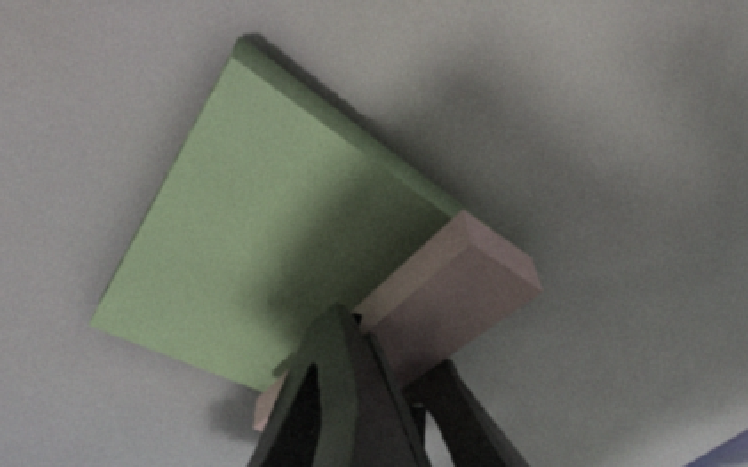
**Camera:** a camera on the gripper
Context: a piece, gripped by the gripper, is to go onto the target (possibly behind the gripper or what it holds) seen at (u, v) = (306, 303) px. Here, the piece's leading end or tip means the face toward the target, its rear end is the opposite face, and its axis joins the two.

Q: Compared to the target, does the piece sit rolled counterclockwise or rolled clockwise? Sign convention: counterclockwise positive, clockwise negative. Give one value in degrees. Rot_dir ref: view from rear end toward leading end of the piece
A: 1

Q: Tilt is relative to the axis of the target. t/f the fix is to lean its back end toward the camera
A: true

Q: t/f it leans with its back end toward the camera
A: false

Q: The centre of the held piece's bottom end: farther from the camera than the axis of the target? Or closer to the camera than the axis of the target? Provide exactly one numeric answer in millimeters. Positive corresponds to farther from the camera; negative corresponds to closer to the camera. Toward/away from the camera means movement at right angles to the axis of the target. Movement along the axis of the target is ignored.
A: 2

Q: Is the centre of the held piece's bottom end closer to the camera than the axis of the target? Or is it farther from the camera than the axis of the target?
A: farther
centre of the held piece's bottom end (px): [372, 339]
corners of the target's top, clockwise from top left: [230, 52], [537, 278], [342, 423], [86, 326]
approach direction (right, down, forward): [-0.04, -0.77, 0.64]
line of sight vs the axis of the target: 45°
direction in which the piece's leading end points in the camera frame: [-0.05, -0.80, 0.59]
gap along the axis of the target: 9 mm
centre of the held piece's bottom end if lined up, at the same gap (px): [304, 332]
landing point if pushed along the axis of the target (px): [371, 310]
